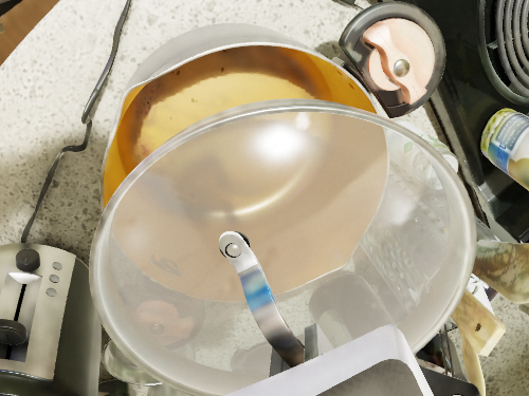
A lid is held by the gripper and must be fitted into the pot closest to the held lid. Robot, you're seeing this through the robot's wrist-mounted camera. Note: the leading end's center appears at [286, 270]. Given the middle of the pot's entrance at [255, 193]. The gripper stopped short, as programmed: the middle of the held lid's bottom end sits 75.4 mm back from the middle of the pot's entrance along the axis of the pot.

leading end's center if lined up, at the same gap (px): [283, 256]
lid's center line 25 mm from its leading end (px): [292, 299]
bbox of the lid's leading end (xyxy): [108, 98, 449, 372]
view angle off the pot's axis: 33°
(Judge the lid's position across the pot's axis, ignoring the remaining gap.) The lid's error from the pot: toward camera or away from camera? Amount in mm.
Away from camera, 12 mm.
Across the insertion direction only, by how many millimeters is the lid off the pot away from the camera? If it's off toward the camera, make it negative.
+12 mm
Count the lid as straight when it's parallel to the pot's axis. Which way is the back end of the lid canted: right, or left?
It's canted left.
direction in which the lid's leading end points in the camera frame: [-0.15, -0.54, 0.83]
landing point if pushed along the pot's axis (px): [258, 207]
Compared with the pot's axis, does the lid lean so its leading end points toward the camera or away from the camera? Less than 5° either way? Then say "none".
none
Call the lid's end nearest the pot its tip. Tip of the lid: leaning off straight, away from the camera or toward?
Away
